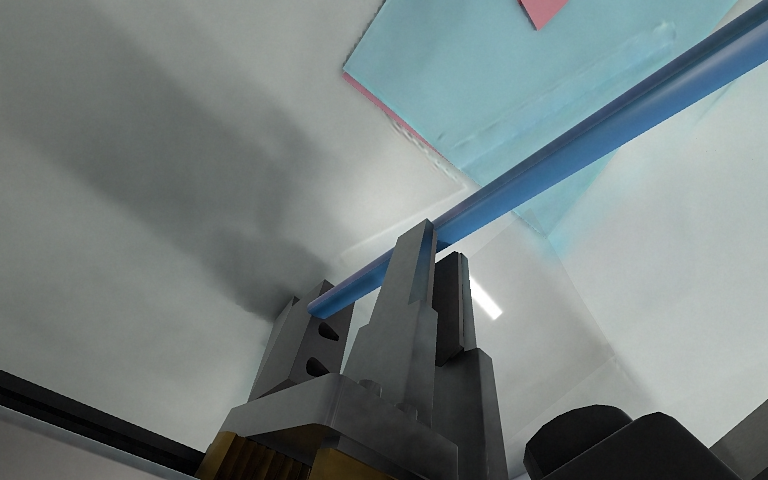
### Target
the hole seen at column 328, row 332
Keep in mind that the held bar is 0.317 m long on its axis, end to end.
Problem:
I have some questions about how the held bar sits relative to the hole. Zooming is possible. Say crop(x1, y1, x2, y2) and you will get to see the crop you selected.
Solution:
crop(260, 260, 370, 370)
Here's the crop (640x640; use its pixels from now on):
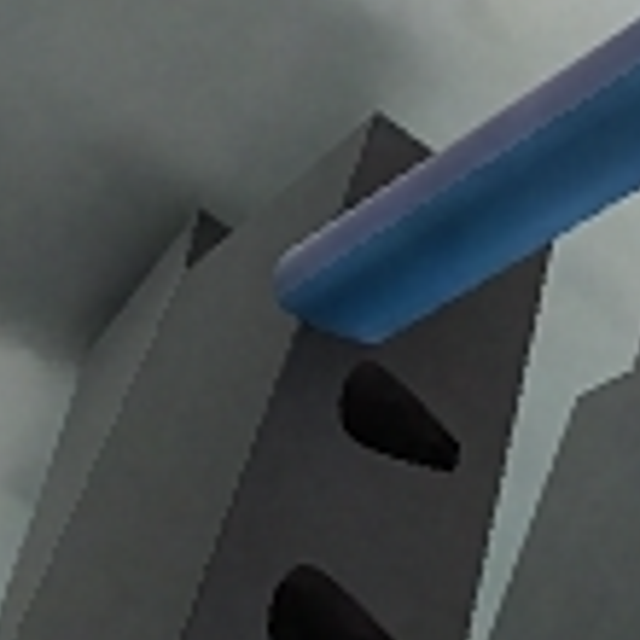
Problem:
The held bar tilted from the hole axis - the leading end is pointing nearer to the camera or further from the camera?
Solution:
further
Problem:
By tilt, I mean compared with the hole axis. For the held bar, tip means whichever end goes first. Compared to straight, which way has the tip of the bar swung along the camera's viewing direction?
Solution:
Away from the camera
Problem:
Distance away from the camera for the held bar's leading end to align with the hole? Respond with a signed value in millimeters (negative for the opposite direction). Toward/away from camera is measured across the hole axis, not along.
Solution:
1
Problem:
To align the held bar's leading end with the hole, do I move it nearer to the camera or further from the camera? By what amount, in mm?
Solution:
1 mm further
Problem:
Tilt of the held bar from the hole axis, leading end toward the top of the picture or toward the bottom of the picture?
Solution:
up
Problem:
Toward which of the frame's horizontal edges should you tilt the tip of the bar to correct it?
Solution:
Toward the bottom edge
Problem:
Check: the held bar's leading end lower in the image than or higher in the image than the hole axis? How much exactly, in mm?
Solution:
14 mm higher
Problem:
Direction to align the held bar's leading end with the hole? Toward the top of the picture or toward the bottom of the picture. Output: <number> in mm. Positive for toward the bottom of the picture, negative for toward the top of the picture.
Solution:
14
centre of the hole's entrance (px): (400, 423)
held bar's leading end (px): (328, 300)
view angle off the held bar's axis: 39°
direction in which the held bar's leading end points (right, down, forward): [-0.69, 0.49, 0.54]
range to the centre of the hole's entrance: 17.9 cm
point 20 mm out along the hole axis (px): (527, 335)
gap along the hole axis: 2 mm
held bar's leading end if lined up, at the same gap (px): (414, 413)
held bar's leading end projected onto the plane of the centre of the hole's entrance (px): (315, 310)
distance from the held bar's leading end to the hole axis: 14 mm
